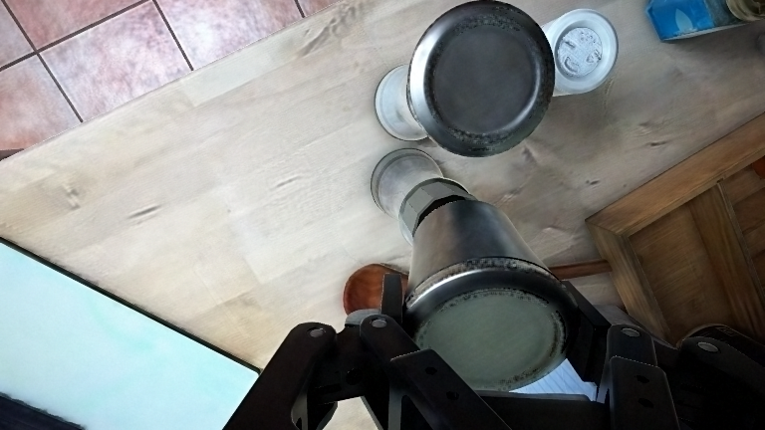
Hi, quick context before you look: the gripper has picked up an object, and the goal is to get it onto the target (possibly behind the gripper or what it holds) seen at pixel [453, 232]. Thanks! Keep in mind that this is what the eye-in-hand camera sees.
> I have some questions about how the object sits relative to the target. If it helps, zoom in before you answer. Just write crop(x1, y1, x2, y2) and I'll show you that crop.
crop(370, 140, 630, 400)
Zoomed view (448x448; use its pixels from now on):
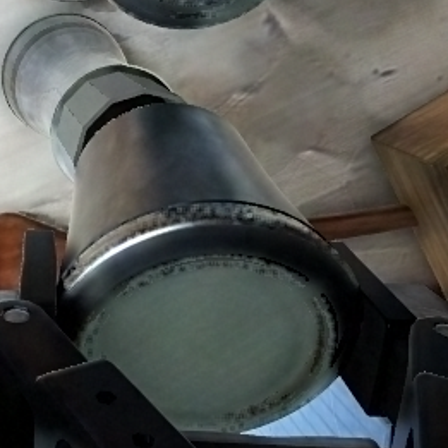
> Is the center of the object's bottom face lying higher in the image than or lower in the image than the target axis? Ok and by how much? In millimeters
Lower, 0.7 mm
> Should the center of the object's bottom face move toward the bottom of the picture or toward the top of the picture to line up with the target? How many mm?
Up, 0.7 mm
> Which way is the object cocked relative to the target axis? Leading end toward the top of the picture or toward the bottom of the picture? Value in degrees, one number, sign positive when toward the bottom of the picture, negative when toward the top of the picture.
-18
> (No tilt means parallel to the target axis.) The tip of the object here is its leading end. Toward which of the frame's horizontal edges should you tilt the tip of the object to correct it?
Toward the bottom edge
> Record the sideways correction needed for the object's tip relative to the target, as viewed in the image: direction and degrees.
Left, 6°
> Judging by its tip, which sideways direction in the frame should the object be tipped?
Left
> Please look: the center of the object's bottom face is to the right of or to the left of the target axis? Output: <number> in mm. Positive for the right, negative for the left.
0.1
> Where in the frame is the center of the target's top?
(144, 159)
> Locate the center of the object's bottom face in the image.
(160, 178)
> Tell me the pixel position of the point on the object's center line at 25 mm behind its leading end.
(176, 236)
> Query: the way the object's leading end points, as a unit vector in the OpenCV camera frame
[0.02, -0.52, 0.86]
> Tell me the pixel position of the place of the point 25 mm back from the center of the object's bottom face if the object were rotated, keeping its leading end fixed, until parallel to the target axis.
(190, 208)
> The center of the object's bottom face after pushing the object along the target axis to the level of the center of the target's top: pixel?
(144, 161)
